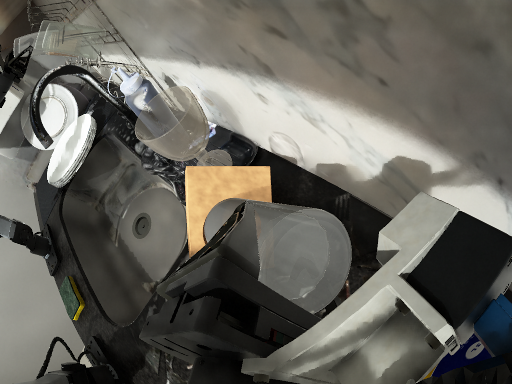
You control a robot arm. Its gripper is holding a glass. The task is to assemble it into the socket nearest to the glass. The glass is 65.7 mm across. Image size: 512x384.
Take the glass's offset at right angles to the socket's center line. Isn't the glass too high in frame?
Yes

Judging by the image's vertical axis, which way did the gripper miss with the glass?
Up

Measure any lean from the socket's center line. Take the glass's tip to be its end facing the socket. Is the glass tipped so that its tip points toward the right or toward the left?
Its tip points toward the left.

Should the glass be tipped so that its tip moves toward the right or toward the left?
Its tip should move toward the right.

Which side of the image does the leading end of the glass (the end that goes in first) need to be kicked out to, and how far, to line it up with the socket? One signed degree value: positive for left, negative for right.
-2°

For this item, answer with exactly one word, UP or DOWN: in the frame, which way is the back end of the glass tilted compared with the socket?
DOWN

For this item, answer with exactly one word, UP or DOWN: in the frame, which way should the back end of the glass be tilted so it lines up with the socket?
UP

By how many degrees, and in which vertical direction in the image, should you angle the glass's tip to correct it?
3° down

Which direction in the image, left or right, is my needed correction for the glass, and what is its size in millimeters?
Right, 3.3 mm
